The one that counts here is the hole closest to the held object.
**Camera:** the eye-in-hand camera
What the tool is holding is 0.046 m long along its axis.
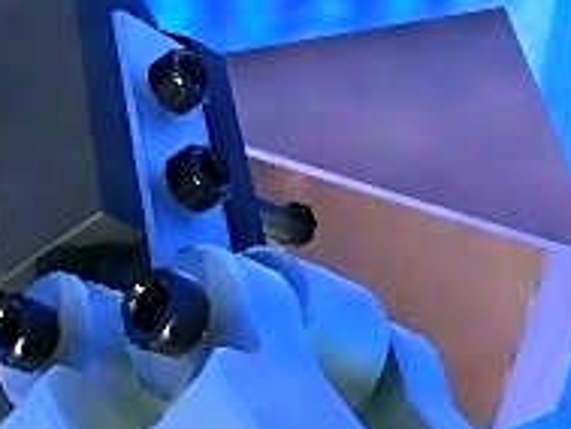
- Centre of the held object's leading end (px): (277, 222)
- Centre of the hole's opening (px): (294, 224)
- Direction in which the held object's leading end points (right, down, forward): [0.66, 0.30, 0.69]
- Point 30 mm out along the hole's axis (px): (151, 204)

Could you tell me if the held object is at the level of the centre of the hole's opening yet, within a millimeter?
Yes
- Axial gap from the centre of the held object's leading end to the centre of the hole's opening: 0 mm
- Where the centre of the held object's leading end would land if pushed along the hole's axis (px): (279, 222)

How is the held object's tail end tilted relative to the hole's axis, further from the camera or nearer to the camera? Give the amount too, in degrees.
Can't tell exactly from this view: somewhere between 14° nearer and 29° further. I'd look again from closer, or from another side.

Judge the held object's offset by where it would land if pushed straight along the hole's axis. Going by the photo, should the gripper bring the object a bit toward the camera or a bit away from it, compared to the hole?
A bit toward the camera, 2 mm.

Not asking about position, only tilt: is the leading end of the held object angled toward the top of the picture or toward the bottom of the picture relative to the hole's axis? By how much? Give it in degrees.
Hard to tell from this view: somewhere between 4° up and 37° down. A closer look or another angle would help.
